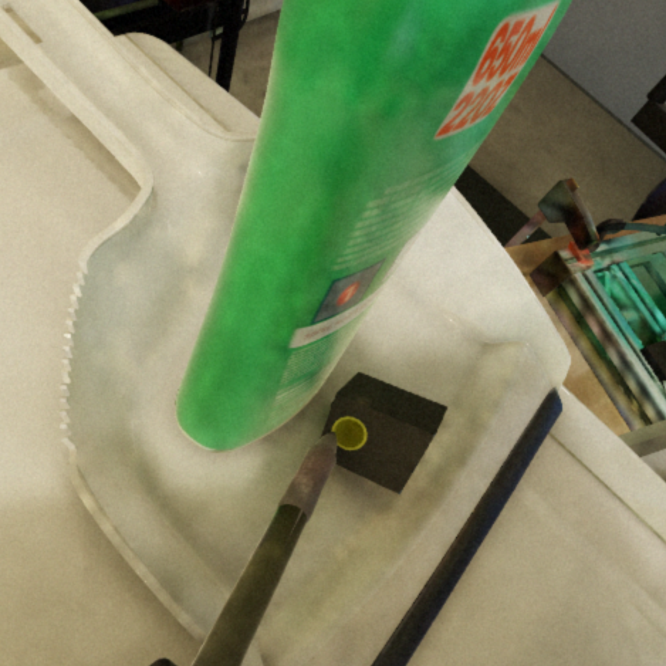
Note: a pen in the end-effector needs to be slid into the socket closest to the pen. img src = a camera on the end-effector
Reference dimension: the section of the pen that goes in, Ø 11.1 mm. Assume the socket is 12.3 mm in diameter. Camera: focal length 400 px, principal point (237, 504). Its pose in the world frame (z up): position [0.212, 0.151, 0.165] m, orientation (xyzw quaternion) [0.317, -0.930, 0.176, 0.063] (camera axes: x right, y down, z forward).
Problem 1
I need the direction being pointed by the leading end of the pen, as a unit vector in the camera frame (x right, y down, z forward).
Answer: [0.42, -0.64, 0.64]
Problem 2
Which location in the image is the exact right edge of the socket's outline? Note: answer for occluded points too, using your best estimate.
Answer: (364, 437)
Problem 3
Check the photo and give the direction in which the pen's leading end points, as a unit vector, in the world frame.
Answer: [0.06, -0.95, -0.31]
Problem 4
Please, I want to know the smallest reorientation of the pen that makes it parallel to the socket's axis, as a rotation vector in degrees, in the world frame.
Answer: [3, 3, -8]
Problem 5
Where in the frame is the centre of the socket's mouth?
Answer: (348, 433)
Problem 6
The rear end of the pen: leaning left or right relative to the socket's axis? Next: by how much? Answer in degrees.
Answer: Right, 6°
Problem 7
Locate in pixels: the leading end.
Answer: (332, 434)
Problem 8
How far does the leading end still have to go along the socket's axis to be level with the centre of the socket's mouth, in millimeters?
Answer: 8.7 mm
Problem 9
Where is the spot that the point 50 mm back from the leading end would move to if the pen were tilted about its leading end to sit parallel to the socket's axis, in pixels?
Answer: (274, 500)
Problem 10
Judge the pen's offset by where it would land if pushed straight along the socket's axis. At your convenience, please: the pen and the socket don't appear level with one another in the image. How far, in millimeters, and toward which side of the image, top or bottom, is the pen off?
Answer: Toward the top, 2.6 mm
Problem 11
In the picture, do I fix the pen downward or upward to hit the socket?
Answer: Fix it downward in the picture.
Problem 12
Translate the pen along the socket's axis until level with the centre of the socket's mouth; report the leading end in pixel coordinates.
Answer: (340, 425)
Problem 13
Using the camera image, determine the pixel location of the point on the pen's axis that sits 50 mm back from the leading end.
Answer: (289, 520)
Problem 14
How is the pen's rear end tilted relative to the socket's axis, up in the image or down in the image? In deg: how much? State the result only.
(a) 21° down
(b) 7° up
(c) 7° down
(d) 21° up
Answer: c
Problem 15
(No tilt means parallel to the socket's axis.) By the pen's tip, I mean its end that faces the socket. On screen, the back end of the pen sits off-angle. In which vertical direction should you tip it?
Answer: Up
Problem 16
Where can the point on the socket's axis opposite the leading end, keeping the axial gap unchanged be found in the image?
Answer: (341, 442)
